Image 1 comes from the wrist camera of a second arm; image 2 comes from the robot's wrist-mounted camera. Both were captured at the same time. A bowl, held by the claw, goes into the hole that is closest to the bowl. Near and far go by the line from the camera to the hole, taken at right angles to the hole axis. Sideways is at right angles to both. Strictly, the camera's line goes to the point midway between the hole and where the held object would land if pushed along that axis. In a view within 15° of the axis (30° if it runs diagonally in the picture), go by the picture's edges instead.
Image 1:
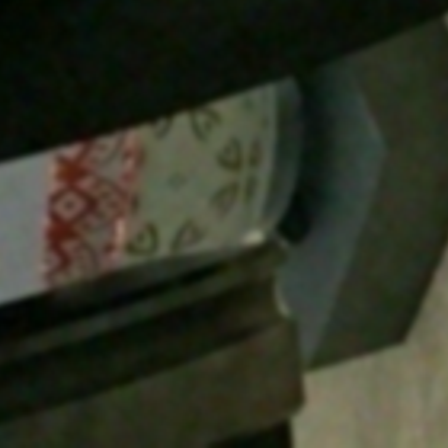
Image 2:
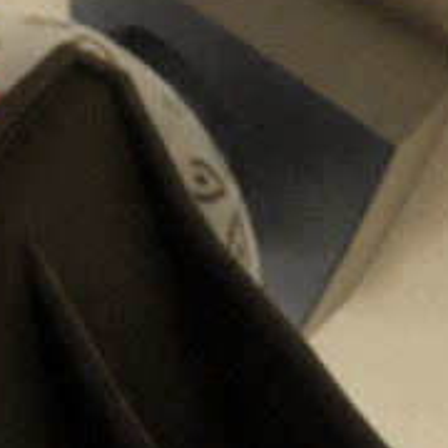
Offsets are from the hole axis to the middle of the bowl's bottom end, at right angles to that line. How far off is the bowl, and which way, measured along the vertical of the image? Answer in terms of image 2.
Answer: 5.3 mm toward the bottom

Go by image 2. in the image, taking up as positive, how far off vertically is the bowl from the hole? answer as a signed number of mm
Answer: -5.3 mm

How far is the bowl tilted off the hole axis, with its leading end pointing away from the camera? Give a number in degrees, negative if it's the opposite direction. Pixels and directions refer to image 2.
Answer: 11.0

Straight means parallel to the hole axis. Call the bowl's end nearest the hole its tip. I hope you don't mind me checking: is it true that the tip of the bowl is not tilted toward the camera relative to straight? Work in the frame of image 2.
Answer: Yes
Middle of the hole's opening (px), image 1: [285, 150]
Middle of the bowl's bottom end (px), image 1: [275, 150]
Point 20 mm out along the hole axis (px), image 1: [223, 166]
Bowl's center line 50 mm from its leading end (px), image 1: [115, 155]
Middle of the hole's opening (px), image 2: [161, 130]
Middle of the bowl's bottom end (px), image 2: [158, 156]
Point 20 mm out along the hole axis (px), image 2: [99, 167]
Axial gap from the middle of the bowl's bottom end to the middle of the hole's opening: 4.7 mm
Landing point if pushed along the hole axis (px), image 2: [172, 147]
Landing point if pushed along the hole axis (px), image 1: [290, 146]

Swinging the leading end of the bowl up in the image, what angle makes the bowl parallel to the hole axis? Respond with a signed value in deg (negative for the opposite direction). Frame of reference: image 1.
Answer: 11.2

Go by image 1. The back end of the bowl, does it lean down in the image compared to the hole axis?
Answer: No
